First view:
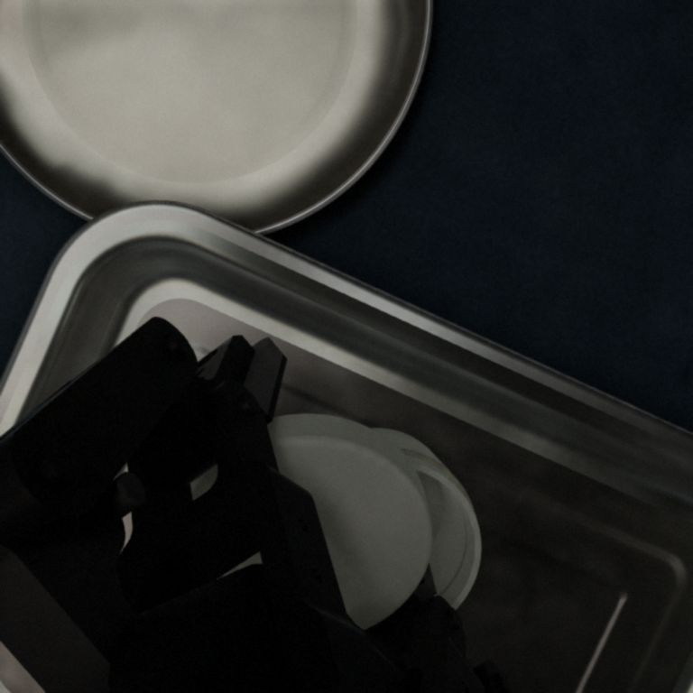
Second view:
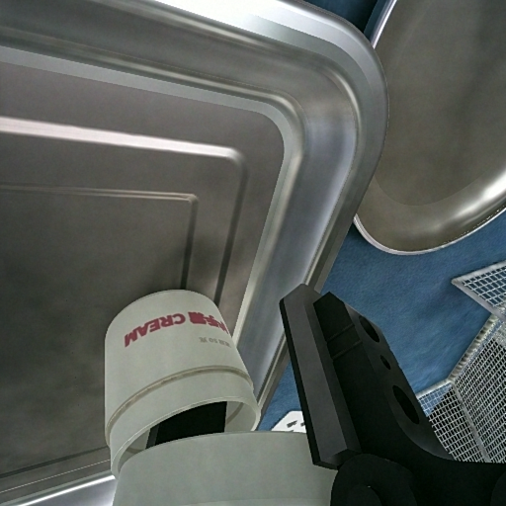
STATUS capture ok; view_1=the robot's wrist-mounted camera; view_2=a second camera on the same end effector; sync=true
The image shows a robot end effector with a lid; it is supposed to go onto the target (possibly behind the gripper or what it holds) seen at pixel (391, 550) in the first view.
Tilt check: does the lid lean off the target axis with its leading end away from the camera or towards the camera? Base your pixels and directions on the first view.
towards
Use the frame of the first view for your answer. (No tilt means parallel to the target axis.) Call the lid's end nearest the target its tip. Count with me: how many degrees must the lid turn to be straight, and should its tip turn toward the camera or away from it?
20 degrees, away from the camera.
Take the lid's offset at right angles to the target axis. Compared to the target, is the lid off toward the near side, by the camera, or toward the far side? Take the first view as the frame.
Toward the near side, 17.5 mm.
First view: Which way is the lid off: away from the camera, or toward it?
toward
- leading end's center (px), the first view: (306, 518)
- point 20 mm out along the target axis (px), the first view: (401, 580)
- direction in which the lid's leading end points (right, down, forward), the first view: [-0.06, -0.41, 0.91]
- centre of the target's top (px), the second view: (192, 444)
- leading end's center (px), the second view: (247, 473)
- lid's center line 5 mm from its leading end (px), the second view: (248, 502)
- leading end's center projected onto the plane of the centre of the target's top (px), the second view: (220, 392)
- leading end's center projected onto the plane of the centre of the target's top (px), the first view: (306, 495)
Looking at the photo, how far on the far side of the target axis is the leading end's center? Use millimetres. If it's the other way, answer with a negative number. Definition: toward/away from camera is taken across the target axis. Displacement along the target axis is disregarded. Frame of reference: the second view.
-22.9
